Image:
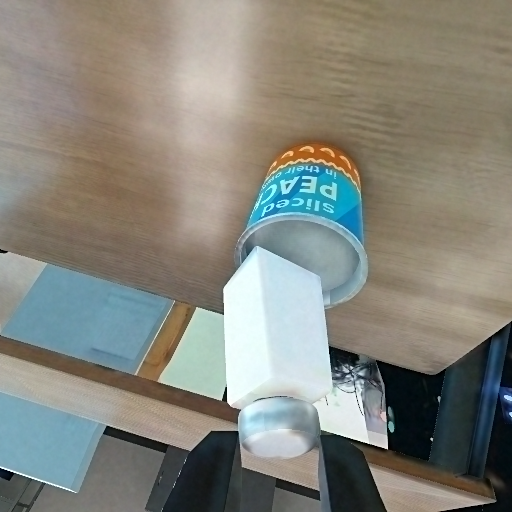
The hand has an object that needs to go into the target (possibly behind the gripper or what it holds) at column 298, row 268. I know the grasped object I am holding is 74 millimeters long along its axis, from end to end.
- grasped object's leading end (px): (270, 281)
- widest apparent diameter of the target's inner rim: 123 px
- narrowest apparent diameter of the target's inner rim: 85 px
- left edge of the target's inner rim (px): (239, 256)
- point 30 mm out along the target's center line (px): (289, 317)
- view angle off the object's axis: 46°
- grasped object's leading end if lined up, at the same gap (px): (295, 283)
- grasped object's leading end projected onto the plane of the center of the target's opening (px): (273, 267)
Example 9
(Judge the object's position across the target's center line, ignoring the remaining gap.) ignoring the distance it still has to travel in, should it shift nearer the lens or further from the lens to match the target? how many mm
nearer the lens, 2.7 mm
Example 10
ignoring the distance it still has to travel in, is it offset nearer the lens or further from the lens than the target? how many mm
further from the lens, 2.7 mm
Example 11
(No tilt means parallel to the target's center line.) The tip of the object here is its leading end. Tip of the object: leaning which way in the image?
Left
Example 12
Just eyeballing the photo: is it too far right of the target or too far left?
It's too far left.
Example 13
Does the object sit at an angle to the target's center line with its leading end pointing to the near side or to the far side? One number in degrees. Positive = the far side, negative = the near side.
4
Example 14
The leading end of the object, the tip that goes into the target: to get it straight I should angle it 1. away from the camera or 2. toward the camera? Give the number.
2
